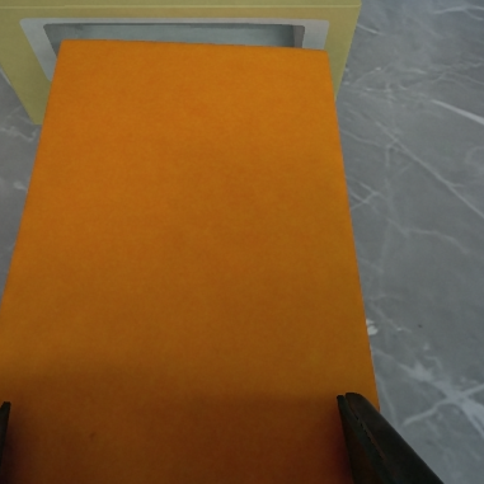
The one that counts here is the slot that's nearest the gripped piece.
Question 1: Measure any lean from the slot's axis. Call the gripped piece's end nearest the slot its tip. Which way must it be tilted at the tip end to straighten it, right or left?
right
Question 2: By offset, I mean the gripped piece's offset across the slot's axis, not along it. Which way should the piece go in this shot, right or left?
It should go left.
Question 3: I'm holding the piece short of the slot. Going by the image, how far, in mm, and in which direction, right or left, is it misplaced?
6.0 mm, right
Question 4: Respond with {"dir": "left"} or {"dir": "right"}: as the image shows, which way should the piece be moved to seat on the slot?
{"dir": "left"}
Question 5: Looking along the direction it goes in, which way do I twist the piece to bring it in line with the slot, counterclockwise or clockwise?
Twist it 5° counterclockwise.
